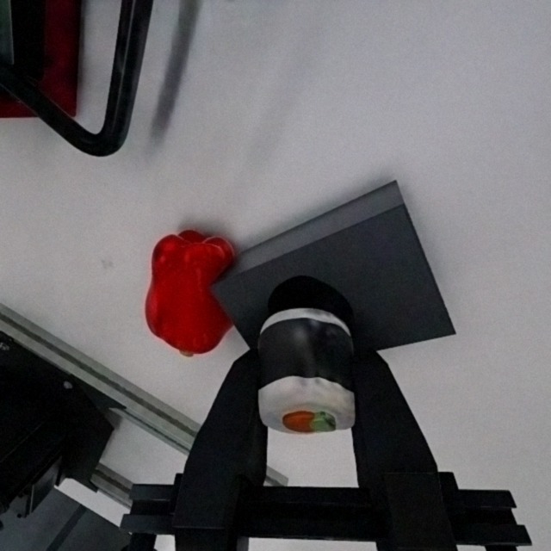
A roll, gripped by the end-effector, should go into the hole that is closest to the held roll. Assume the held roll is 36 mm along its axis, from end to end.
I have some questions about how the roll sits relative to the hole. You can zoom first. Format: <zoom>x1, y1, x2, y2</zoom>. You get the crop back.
<zoom>190, 200, 470, 480</zoom>
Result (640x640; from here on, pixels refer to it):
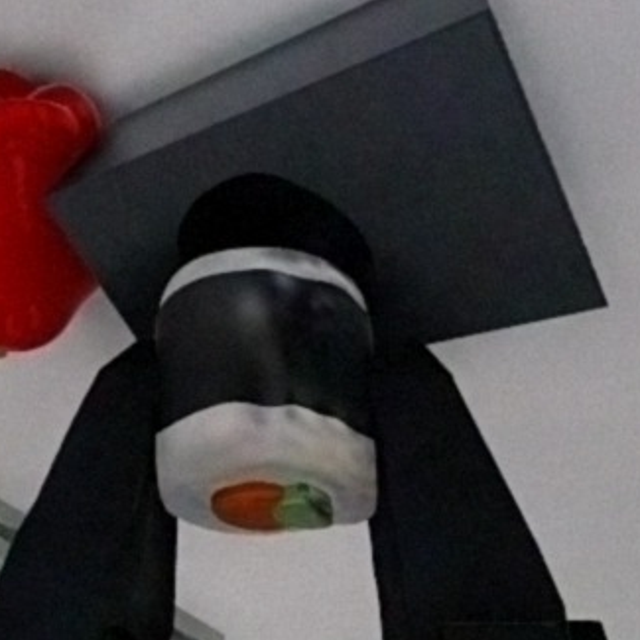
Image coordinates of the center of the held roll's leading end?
(261, 300)
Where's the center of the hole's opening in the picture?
(274, 262)
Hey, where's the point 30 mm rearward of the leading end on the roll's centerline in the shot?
(269, 478)
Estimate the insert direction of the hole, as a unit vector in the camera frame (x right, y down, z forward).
[0.28, -0.46, 0.84]
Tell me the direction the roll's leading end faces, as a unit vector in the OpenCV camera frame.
[0.03, -0.72, 0.70]
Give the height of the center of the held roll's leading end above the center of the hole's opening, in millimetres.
12.3 mm
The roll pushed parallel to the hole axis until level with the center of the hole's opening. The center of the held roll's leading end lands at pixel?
(274, 259)
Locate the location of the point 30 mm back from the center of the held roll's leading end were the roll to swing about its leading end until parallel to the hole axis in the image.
(218, 437)
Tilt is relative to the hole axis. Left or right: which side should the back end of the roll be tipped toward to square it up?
Left
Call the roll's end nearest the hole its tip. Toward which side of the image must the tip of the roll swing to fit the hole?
Right
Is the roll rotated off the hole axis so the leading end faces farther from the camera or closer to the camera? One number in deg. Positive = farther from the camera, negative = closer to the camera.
-15
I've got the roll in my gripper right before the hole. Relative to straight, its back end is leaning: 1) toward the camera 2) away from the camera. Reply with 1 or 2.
2
